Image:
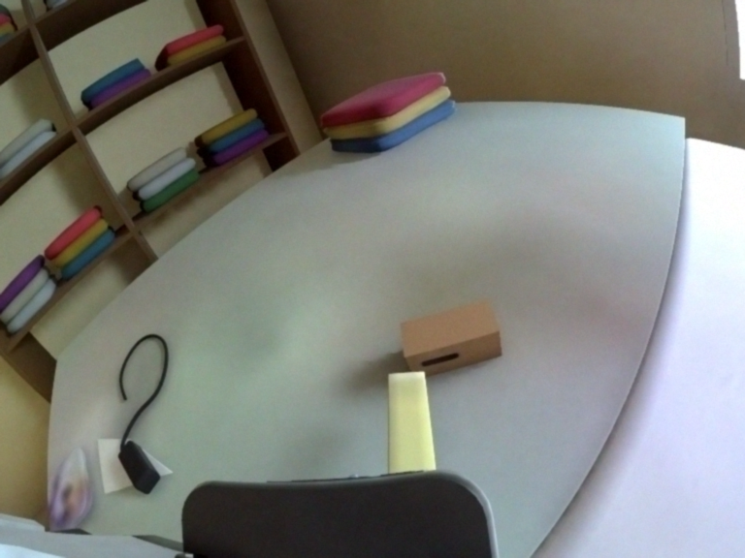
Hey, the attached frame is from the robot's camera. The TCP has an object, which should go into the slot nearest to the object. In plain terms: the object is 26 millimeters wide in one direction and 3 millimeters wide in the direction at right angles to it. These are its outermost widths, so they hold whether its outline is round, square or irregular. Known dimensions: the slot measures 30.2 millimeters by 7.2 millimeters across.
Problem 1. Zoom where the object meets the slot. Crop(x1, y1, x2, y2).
crop(280, 320, 480, 520)
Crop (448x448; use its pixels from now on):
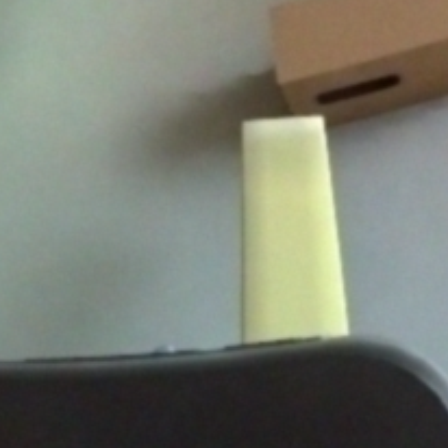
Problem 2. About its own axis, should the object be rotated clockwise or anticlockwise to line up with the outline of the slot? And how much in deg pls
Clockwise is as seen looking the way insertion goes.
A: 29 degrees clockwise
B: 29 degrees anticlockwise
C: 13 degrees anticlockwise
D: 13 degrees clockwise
C
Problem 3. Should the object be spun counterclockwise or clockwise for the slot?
Counterclockwise
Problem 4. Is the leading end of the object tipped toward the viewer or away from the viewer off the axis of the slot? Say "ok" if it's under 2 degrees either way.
Away
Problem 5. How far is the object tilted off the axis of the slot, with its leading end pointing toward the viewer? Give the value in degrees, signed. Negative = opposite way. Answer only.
-12
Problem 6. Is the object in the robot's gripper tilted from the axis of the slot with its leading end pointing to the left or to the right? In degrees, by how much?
1 degree right
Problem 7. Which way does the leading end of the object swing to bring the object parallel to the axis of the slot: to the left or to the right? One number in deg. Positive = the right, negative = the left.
-1
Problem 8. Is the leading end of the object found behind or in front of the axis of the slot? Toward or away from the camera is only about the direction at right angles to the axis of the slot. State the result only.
In front
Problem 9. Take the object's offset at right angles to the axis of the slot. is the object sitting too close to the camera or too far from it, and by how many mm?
too close to the camera, 15 mm
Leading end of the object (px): (281, 121)
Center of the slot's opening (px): (358, 89)
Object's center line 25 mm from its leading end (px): (285, 177)
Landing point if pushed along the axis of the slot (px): (276, 76)
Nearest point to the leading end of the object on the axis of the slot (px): (367, 133)
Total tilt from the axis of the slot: 12 degrees
